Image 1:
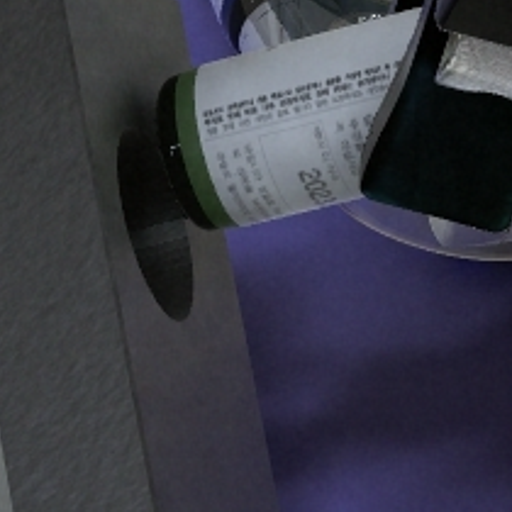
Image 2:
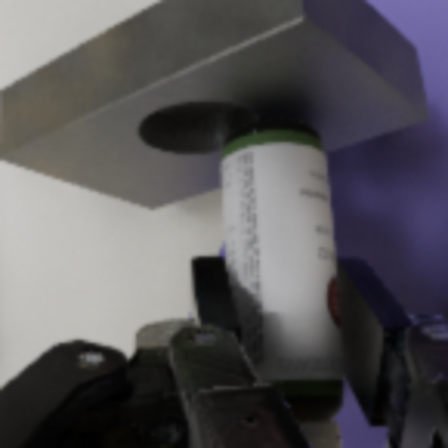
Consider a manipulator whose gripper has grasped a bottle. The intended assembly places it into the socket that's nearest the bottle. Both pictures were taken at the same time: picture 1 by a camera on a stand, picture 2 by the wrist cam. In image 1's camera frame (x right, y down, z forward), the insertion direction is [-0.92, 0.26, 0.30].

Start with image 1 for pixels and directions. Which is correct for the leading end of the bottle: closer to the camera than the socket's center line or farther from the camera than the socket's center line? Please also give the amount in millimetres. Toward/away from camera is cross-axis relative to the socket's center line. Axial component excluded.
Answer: 14.4 mm farther

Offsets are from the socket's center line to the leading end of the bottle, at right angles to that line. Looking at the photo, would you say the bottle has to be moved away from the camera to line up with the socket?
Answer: No

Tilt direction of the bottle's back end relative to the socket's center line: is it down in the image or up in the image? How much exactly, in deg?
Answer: 1.1° down
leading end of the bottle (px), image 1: [180, 156]
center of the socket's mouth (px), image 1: [156, 223]
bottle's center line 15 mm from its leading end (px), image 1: [277, 131]
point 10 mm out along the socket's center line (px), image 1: [222, 205]
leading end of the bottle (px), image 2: [271, 136]
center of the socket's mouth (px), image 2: [199, 129]
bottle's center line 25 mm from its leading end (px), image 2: [279, 240]
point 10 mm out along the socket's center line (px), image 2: [202, 169]
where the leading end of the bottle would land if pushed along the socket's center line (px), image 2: [270, 128]
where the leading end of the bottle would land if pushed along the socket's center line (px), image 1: [168, 159]

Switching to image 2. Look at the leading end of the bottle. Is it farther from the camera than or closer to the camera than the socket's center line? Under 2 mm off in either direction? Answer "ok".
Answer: farther

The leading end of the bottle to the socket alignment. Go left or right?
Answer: left

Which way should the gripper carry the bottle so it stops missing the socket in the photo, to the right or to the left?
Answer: It should carry it to the left.
